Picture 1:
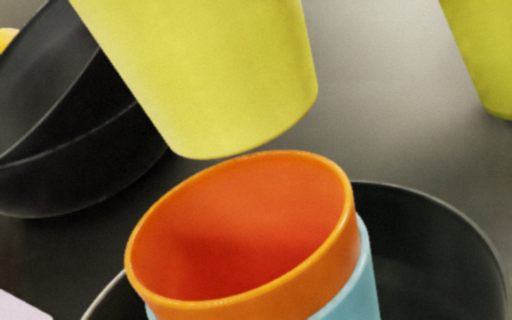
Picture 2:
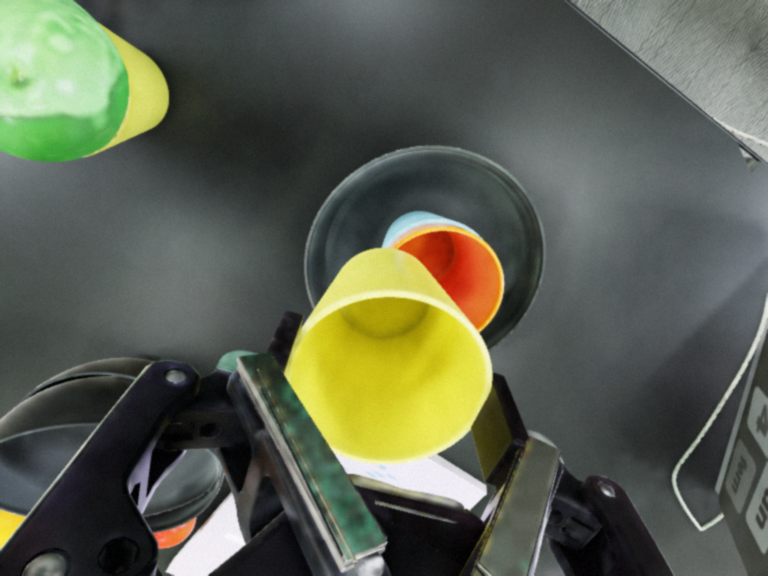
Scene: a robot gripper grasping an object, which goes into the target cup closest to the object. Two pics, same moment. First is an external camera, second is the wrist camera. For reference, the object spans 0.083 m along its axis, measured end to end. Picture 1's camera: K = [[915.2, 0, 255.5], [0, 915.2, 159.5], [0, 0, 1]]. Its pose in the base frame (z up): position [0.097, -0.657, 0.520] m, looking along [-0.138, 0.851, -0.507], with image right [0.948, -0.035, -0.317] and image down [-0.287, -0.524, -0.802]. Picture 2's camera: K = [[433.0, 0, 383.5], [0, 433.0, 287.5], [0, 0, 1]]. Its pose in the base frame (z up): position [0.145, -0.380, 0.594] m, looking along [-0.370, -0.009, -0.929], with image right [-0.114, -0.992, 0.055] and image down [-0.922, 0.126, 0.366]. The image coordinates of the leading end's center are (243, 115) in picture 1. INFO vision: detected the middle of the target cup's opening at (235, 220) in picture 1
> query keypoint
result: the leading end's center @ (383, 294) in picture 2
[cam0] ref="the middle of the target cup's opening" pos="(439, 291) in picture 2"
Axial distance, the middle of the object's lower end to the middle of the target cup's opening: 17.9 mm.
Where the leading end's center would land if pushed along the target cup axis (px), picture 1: (259, 157)
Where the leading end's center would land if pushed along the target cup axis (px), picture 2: (382, 282)
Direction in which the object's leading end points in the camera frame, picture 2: [-0.02, -0.40, 0.92]

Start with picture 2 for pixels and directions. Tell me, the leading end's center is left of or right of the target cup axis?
Left

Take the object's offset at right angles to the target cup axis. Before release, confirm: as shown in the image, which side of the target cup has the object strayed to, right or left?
Left

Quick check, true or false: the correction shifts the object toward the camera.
False

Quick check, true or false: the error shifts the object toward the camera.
True
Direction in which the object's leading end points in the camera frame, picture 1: [0.35, 0.81, 0.47]
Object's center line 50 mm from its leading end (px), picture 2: (385, 340)
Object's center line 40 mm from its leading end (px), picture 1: (199, 12)
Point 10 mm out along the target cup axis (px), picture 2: (442, 297)

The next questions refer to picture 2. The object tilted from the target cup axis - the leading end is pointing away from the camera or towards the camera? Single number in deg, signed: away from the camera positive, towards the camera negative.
-1
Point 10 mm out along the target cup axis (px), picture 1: (224, 196)
